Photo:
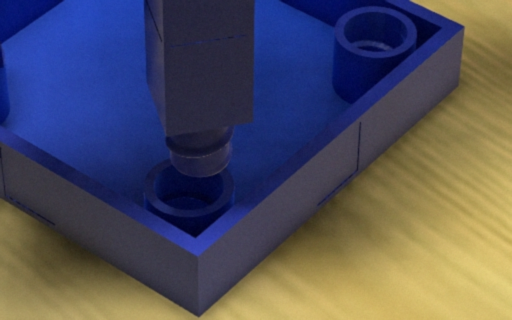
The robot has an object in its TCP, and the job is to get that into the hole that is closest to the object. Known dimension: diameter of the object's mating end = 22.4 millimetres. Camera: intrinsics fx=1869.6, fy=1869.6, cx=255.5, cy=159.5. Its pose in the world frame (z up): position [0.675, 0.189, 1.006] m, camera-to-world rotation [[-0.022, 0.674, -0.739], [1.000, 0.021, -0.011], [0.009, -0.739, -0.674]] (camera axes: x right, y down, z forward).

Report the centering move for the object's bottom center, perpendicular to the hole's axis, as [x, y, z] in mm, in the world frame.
[-1.7, -4.2, 0.0]

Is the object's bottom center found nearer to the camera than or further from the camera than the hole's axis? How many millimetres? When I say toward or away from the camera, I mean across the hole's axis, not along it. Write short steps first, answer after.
Bottom at (200, 158), hole at (188, 185)
Gap along the axis ≈ 14.2 mm
Pushed straight in, it lands at (200, 189)
Its miss has a component of 3.7 px nearer to the camera
Scale that way ≈ 1.97 px/mm
Offset = 3.7 / 1.97 = 1.9 mm
So: 1.9 mm nearer

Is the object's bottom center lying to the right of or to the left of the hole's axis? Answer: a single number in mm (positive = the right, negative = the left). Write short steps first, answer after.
Bottom at (200, 158), hole at (188, 185)
Gap along the axis ≈ 14.2 mm
Pushed straight in, it lands at (200, 189)
Its miss has a component of 11.9 px to the right
Scale that way ≈ 2.88 px/mm
Offset = 11.9 / 2.88 = 4.1 mm
So: +4.1

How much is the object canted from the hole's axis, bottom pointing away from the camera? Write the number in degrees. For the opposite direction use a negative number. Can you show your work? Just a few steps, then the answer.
Bottom at (200, 158)
50 mm back along its center line: (198, 42)
If it were straight, that would be at (198, 44)
The difference has a component of 2.2 px further from the camera
At about 1.94 px/mm, that's 2.2 / 1.94 = 1.1 mm
Its rear end leans asin(1.1 / 50) = 1° that way, so its bottom points nearer to the camera
So: -1

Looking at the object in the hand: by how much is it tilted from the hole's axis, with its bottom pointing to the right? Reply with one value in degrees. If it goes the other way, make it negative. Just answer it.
0

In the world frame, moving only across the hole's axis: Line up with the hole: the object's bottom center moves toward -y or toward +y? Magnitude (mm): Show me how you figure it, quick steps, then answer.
Move to the right ≈ -4.1 mm, along [-0.06, 1.00, 0.00]
Move further from the camera ≈ 1.9 mm, along [-1.00, -0.06, 0.00]
y: -4.1 × 1.0 + 1.9 × -0.06 = -4.2 mm
So: 4.2 mm -y

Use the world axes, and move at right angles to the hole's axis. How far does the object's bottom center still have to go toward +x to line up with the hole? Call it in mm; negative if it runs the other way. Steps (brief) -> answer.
Move to the right ≈ -4.1 mm, along [-0.06, 1.00, 0.00]
Move further from the camera ≈ 1.9 mm, along [-1.00, -0.06, 0.00]
x: -4.1 × -0.06 + 1.9 × -1.0 = -1.7 mm
So: -1.7

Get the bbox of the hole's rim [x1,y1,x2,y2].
[153, 161, 223, 210]

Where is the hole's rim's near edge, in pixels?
(189, 210)

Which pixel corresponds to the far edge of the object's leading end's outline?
(199, 139)

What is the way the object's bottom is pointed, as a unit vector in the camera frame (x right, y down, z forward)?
[-0.01, 0.75, 0.66]

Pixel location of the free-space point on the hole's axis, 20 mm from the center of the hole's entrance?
(187, 142)

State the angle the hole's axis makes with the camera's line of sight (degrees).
47
